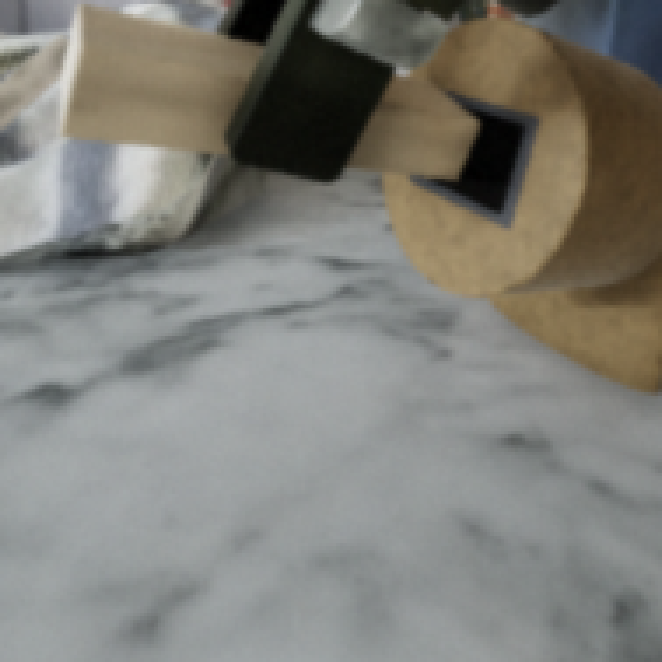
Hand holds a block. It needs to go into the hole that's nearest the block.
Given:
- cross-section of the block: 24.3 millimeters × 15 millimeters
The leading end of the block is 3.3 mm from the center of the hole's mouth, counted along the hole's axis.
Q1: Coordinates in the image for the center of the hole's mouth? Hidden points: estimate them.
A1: [467, 152]
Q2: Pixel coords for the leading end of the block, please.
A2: [444, 129]
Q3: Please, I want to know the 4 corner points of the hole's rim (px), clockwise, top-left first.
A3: [438, 97], [525, 124], [501, 214], [417, 175]
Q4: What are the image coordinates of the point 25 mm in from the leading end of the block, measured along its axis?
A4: [351, 113]
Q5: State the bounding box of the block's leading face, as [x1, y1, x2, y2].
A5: [411, 81, 483, 181]
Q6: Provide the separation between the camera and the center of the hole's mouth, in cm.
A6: 14.1 cm
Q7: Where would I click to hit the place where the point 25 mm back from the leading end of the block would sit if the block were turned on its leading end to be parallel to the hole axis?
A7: [359, 113]
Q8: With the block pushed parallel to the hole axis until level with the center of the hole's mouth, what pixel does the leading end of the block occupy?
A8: [454, 130]
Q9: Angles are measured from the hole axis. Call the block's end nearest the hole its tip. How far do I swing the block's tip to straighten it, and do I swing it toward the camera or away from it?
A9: 7°, away from the camera
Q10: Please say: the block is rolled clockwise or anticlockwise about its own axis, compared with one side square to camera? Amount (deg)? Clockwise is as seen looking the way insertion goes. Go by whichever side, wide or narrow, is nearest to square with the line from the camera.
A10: 20 degrees clockwise
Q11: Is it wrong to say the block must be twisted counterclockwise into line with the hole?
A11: No
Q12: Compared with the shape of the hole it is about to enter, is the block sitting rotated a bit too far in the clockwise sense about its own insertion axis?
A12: Yes
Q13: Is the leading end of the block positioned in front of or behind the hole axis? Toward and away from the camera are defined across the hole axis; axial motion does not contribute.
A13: behind
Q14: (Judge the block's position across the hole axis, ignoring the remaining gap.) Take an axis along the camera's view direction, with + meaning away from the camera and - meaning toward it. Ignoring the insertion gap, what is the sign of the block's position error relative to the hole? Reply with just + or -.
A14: +
